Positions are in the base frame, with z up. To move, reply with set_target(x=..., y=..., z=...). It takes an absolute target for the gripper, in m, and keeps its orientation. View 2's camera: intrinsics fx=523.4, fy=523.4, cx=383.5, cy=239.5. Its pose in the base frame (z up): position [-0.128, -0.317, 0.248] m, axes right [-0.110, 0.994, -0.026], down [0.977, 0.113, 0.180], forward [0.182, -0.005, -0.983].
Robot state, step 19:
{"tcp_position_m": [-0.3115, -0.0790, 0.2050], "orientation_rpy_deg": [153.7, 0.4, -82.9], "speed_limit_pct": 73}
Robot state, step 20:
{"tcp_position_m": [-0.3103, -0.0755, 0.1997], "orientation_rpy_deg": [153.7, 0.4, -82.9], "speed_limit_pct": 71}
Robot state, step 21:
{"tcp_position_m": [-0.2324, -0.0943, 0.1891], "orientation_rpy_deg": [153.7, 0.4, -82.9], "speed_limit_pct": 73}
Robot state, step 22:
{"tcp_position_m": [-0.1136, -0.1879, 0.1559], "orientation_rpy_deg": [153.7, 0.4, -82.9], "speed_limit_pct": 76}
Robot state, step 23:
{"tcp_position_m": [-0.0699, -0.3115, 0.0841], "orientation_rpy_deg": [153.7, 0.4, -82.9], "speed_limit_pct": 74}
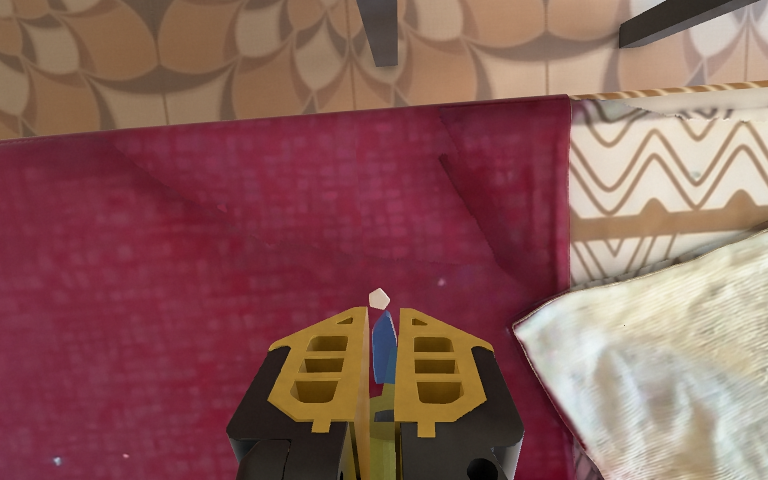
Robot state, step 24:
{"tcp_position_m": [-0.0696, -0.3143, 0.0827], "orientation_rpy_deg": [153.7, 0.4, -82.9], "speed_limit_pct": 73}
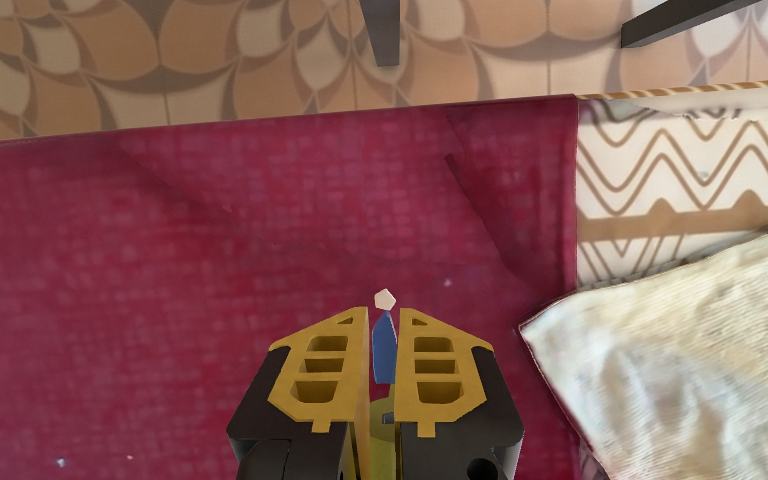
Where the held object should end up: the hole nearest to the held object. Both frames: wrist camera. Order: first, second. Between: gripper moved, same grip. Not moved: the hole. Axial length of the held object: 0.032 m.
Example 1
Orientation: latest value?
[153.7, 0.4, -82.9]
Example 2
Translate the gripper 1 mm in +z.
set_target(x=-0.0696, y=-0.3143, z=0.0837)
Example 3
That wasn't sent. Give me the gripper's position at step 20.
[-0.3103, -0.0755, 0.1997]
